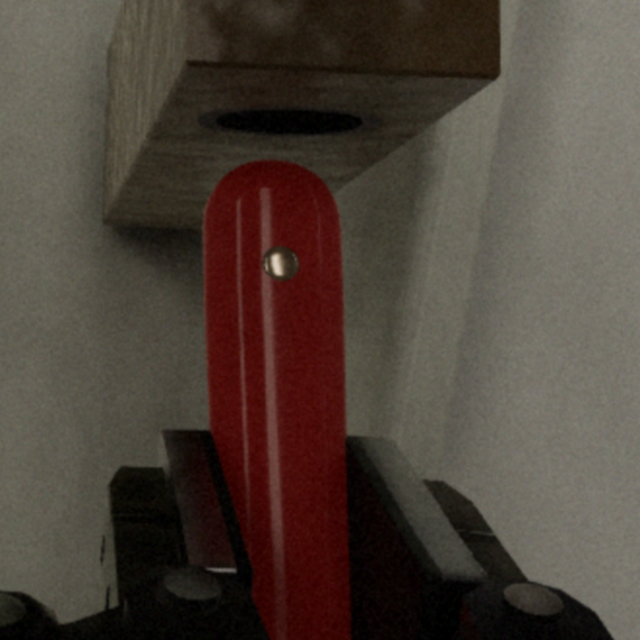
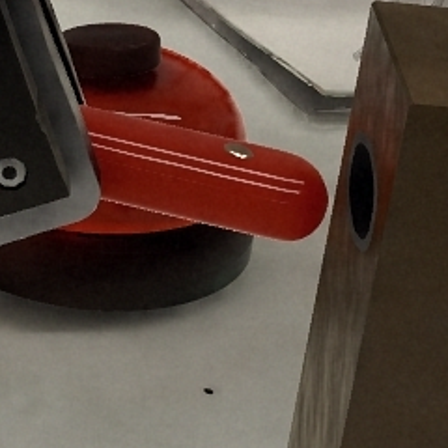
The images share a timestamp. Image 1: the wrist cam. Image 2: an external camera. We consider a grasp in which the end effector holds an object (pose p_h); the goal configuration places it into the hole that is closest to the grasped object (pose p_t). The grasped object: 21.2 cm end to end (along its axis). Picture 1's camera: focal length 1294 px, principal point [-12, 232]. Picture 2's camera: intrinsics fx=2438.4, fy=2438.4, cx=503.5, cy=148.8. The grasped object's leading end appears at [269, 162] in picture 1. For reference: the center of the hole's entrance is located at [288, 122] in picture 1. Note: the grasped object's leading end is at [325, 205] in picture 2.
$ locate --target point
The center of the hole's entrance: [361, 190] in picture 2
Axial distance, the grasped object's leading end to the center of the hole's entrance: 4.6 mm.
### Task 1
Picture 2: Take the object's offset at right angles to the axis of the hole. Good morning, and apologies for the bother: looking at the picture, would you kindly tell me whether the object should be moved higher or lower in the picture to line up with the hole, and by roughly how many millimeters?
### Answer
Higher, by 3 mm

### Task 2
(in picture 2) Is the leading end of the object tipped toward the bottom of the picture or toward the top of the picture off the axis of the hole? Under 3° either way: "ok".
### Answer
Down

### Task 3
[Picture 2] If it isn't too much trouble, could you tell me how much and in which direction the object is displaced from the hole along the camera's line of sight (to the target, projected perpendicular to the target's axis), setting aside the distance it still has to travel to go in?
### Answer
3 mm away from the camera

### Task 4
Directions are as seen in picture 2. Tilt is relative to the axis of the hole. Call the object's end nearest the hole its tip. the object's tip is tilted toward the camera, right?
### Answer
no

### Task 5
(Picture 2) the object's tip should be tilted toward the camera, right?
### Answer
yes
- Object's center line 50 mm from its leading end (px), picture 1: [281, 549]
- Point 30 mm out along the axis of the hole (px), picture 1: [286, 352]
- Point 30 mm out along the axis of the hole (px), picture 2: [162, 174]
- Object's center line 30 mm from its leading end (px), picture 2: [134, 161]
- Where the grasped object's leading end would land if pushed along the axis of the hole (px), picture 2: [355, 207]
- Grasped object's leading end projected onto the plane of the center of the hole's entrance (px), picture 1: [269, 128]
